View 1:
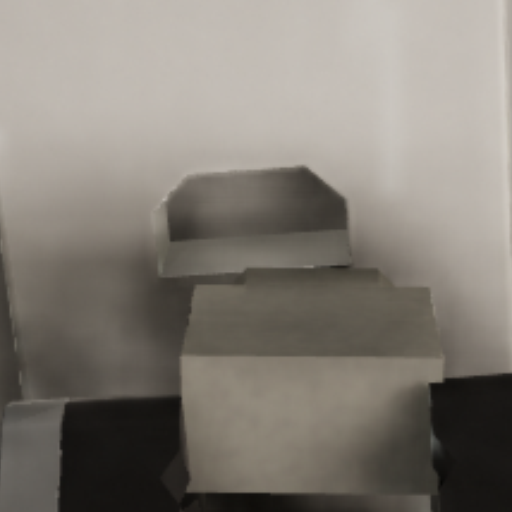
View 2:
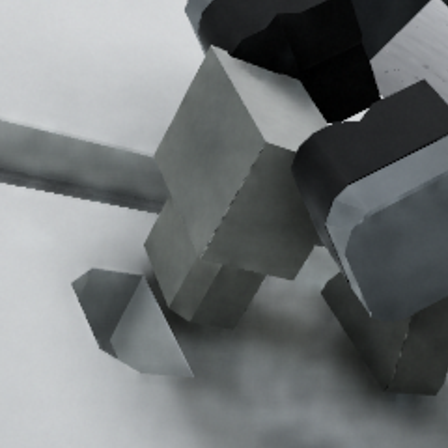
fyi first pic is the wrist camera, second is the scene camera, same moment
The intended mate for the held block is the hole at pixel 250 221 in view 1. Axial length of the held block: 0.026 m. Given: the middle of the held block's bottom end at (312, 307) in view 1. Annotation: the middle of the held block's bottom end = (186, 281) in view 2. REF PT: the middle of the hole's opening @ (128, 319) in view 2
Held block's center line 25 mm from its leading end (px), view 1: (311, 419)
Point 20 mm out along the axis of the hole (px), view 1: (242, 292)
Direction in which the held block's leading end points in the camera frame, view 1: [0.02, -0.35, 0.94]
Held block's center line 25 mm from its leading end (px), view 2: (279, 117)
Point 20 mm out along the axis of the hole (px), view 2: (199, 182)
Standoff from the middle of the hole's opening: 2.8 mm
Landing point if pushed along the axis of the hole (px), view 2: (177, 298)
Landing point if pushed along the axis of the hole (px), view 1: (312, 297)
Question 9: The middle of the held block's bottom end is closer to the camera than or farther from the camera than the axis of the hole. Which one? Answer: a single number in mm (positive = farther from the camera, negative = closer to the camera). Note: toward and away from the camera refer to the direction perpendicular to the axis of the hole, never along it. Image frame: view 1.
+7.4
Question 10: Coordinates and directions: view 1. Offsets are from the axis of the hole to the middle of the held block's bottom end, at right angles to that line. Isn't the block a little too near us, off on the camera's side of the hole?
No
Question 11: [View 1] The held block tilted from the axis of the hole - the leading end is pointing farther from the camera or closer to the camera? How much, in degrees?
Closer, 1°
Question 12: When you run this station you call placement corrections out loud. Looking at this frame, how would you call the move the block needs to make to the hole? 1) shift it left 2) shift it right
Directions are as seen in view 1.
1
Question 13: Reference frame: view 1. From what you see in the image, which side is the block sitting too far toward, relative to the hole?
The right
